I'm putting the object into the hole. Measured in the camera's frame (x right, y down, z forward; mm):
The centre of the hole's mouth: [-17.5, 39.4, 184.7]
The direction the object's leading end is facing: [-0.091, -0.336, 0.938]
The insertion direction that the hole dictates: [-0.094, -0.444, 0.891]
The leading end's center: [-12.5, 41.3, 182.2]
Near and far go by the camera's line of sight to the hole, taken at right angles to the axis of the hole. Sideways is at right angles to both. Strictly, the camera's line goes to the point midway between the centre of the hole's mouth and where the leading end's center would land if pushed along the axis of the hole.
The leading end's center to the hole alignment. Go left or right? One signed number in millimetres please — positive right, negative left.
-5
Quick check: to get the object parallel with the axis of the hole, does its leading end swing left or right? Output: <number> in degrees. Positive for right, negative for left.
0
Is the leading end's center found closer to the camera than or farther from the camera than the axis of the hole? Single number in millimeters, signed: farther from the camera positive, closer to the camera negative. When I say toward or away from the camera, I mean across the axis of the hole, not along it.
1
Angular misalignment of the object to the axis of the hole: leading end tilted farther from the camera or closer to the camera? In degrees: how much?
farther, 7 deg
